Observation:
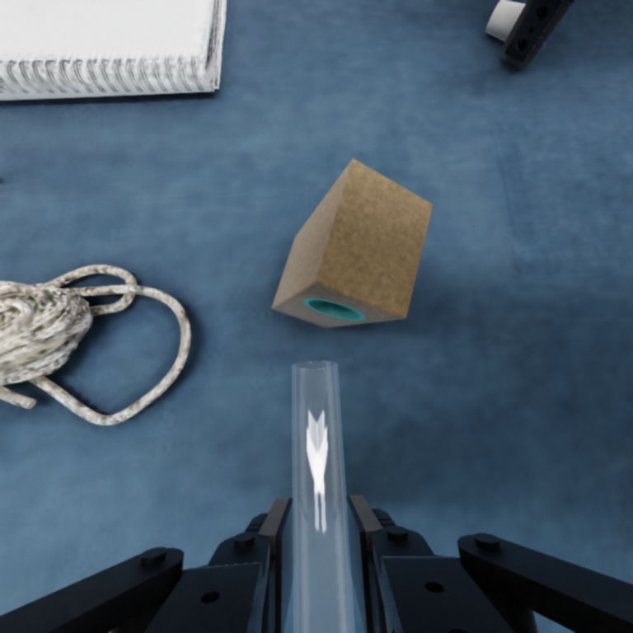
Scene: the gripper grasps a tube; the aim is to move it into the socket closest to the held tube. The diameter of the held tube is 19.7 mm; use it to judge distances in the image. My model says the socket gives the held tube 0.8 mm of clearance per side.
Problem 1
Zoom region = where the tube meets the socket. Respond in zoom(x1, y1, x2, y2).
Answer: zoom(120, 260, 460, 600)
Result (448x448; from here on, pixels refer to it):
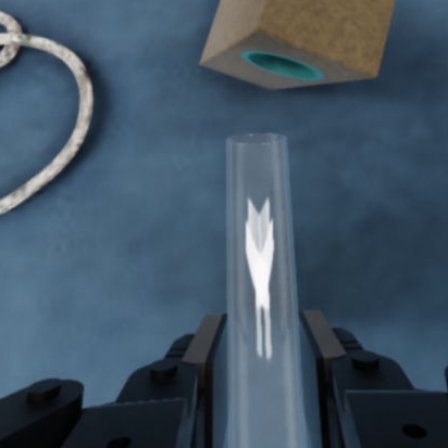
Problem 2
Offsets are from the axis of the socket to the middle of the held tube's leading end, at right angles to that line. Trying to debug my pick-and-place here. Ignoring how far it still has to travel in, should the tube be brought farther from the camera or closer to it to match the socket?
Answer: Closer
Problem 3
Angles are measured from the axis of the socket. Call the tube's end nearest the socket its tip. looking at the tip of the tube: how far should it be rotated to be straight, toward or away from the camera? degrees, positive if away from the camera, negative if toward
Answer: -10°
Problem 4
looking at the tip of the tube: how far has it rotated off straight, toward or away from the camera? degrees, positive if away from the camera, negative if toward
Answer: +10°
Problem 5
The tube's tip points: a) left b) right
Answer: a
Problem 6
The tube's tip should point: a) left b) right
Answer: b
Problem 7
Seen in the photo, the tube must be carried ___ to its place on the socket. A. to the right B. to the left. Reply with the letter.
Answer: A
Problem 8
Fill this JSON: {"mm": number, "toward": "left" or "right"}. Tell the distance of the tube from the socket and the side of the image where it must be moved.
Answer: {"mm": 1.4, "toward": "right"}
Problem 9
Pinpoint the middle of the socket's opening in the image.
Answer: (281, 66)
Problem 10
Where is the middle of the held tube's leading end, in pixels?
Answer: (256, 138)
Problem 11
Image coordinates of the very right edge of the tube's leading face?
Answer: (286, 137)
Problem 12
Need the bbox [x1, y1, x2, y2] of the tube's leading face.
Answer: [226, 132, 286, 143]
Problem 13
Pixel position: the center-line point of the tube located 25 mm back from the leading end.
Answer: (259, 221)
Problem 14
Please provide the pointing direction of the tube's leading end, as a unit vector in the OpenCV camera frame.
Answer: [-0.04, -0.94, 0.34]
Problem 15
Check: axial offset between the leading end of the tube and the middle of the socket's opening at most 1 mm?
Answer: No
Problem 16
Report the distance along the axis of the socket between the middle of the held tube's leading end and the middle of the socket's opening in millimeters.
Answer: 22.4 mm
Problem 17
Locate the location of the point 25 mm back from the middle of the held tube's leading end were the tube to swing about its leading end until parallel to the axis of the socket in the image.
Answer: (233, 216)
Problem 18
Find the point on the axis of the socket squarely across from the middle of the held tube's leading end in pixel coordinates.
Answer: (261, 139)
